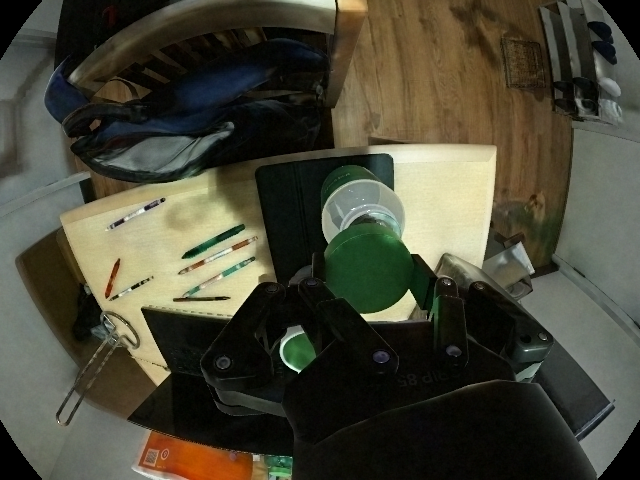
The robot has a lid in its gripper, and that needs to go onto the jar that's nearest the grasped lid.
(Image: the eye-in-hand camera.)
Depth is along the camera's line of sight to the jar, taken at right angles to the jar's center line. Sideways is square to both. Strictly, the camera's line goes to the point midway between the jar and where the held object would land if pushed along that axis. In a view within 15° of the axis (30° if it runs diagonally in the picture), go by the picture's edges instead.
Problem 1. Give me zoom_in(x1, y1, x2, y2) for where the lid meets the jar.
zoom_in(290, 190, 430, 330)
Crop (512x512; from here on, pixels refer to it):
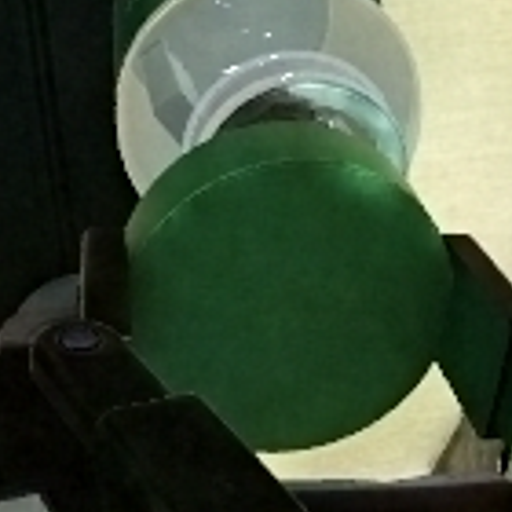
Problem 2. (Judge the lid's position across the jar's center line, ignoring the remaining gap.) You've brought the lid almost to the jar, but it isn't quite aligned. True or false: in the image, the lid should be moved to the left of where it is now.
False
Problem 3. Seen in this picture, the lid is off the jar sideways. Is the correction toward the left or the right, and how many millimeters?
Toward the right, 12.0 mm
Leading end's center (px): (276, 272)
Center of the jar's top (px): (304, 185)
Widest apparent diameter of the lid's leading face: 315 px
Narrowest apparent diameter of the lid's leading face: 276 px
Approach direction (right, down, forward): [-0.01, -0.42, 0.91]
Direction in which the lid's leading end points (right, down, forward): [0.01, -0.37, 0.93]
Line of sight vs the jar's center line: 28 degrees
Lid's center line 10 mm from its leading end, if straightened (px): (286, 300)
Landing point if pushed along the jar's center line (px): (250, 196)
